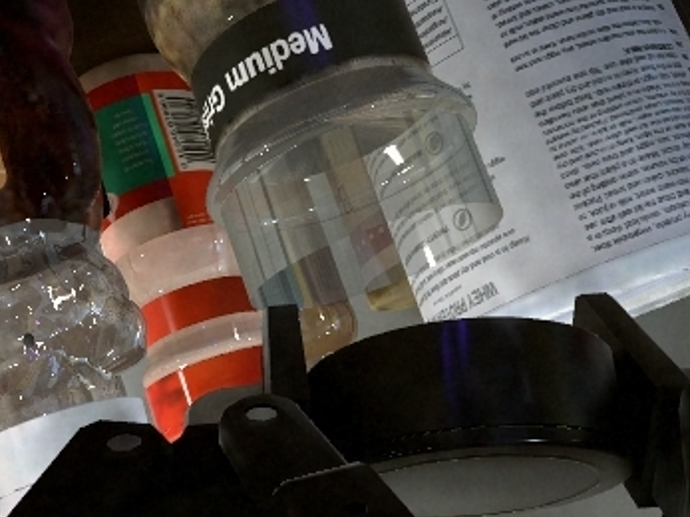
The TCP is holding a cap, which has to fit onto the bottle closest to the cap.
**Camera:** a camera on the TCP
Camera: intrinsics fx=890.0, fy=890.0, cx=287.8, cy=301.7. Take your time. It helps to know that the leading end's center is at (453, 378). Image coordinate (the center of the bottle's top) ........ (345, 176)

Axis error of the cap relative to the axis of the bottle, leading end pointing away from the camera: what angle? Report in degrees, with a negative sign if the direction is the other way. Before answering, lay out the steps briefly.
If it were straight, the cap would be seen about 86° from end-on
It's seen about 70° from end-on
Its rear end leans 86 - 70 = 16° closer to the camera, so its leading end points farther from the camera
Answer: 16

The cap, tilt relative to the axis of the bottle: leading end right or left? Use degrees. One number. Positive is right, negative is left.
13

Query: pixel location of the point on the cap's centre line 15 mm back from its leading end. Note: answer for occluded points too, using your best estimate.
(464, 464)

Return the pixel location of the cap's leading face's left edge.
(306, 398)

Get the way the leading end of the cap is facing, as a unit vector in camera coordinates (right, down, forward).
[-0.04, -0.90, 0.43]

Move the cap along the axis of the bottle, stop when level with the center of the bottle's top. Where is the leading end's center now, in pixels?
(371, 162)

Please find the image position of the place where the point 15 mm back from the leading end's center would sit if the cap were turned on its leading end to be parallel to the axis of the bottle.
(485, 463)
